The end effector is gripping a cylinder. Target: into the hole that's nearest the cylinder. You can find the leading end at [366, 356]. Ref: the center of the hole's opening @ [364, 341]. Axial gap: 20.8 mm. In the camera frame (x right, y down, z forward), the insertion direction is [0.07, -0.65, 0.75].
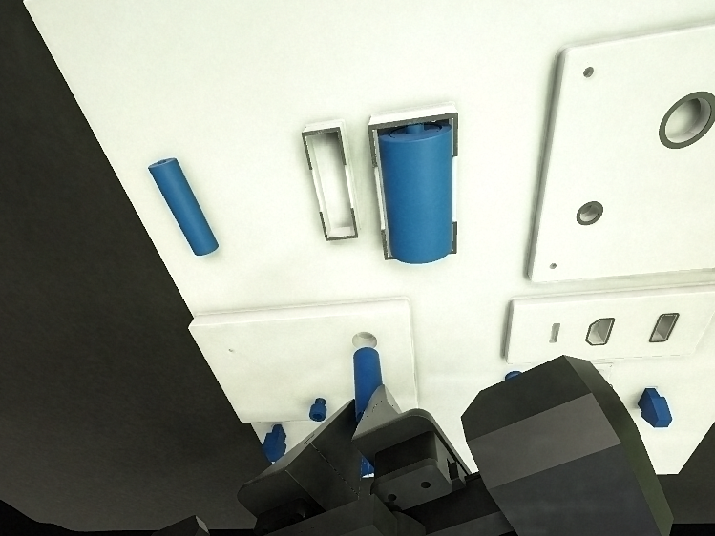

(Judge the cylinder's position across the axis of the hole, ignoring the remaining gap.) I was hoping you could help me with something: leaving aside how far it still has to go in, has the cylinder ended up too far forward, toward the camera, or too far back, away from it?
forward
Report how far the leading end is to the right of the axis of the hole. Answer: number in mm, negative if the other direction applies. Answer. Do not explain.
2.2
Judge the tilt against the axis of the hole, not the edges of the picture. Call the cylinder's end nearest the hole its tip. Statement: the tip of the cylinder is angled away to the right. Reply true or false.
false
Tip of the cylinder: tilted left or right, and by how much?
Left by 7°
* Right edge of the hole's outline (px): [377, 343]
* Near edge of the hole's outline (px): [365, 332]
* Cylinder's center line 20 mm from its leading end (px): [368, 379]
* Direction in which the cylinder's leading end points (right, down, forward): [-0.06, -0.64, 0.76]
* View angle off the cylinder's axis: 42°
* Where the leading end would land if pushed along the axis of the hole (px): [368, 335]
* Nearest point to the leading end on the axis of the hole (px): [361, 363]
